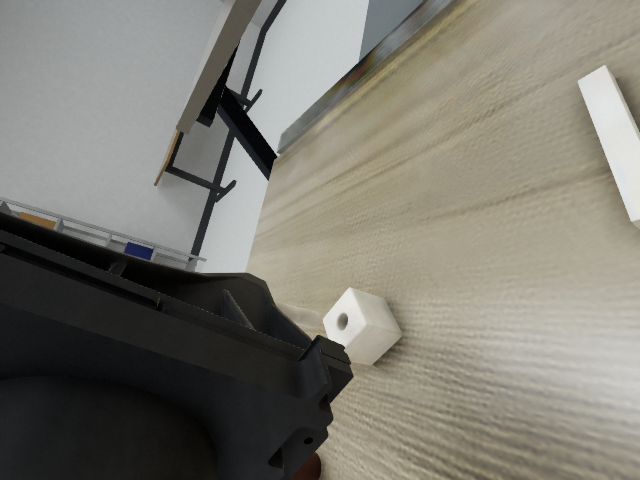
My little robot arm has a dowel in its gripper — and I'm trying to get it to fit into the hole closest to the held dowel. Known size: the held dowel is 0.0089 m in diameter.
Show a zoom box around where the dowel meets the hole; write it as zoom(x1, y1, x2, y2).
zoom(280, 270, 390, 380)
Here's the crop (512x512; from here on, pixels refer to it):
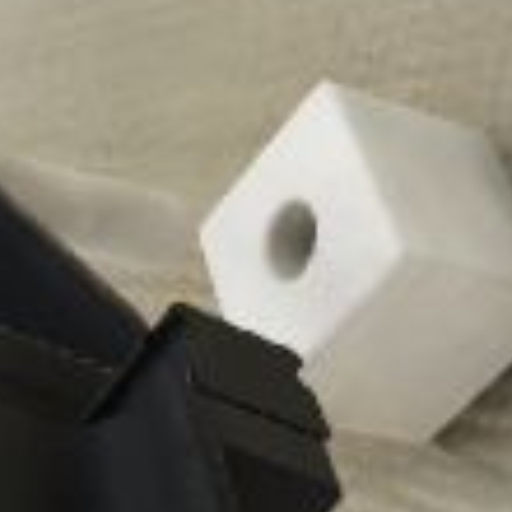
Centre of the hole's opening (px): (286, 239)
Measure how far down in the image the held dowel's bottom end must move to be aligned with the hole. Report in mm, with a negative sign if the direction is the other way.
-3
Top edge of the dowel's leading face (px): (174, 195)
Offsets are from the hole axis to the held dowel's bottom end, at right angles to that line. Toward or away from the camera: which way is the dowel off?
Away from the camera
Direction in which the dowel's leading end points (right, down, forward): [0.70, 0.32, 0.64]
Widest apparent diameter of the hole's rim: 86 px
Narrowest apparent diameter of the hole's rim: 50 px
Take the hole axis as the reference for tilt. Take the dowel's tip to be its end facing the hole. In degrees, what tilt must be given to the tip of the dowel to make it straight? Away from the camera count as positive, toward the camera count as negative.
-11°
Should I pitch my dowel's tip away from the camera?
No.
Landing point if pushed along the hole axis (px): (269, 259)
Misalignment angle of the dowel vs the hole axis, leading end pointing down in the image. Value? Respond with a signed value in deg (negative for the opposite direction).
-1
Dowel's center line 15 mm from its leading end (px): (70, 210)
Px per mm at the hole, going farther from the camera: 4.9
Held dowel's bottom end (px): (165, 233)
